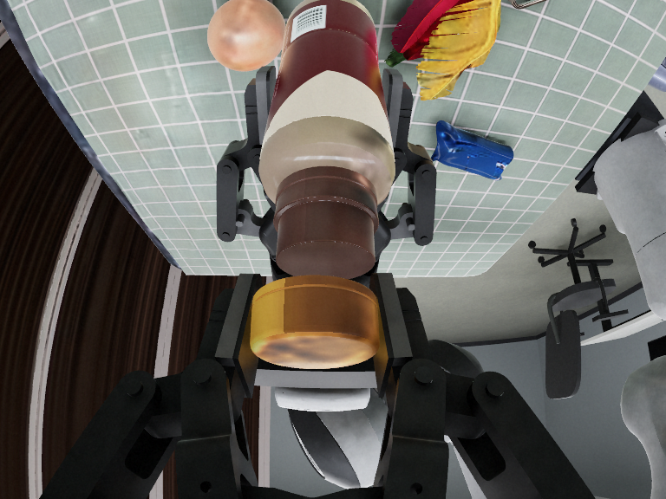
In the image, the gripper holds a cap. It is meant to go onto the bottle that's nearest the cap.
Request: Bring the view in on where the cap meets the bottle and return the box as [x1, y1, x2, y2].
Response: [210, 170, 460, 420]
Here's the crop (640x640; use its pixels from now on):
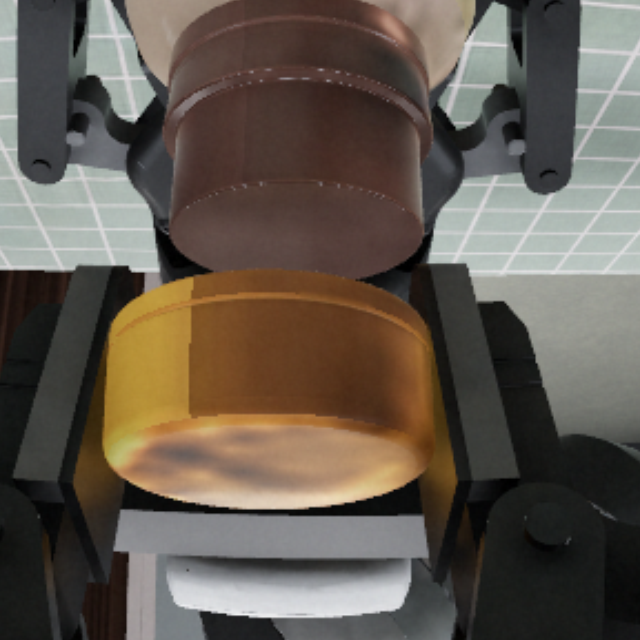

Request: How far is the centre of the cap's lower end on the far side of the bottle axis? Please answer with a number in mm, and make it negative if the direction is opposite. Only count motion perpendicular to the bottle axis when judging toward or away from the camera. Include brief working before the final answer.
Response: Leading end at (269, 346), bottle at (295, 241)
Gap along the axis ≈ 15.7 mm
Pushed straight on, it lands at (271, 232)
Its miss has a component of 9.0 px to the near side
Scale that way ≈ 3.08 px/mm
Offset = 9.0 / 3.08 = 2.9 mm
Answer: -2.9

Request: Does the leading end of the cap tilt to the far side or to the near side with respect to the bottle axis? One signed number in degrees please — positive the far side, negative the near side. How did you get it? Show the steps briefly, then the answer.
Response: If it were straight, the cap would be seen about 73° from end-on
It's seen about 65° from end-on
Its back end leans 73 - 65 = 8° to the near side, so its leading end points to the far side
Answer: 8
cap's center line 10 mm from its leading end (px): (268, 421)
